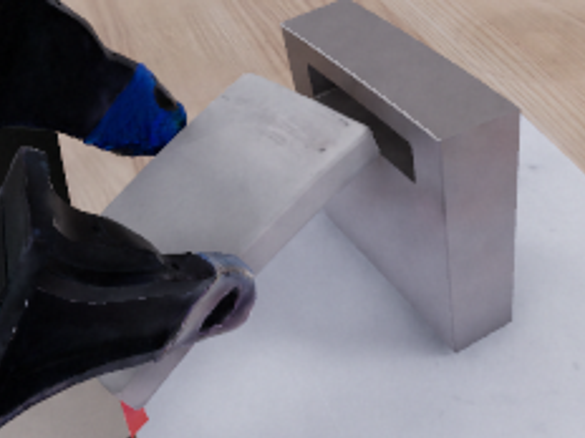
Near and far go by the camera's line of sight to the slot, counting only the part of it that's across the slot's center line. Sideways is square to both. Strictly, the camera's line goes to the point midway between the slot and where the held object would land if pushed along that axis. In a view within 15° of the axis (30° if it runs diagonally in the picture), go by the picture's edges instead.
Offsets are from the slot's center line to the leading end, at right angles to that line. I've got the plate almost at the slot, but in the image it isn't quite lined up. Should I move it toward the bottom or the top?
bottom
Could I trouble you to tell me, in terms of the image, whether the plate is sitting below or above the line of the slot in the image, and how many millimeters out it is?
Above, 9.4 mm
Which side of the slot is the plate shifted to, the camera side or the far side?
The far side, 10.4 mm.
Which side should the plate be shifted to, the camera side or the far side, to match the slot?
The camera side, 10.4 mm.
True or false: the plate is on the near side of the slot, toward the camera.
False
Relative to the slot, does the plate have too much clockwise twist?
Yes.
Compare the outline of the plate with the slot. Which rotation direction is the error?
Clockwise
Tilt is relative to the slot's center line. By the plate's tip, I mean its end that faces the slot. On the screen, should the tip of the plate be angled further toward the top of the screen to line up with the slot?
No
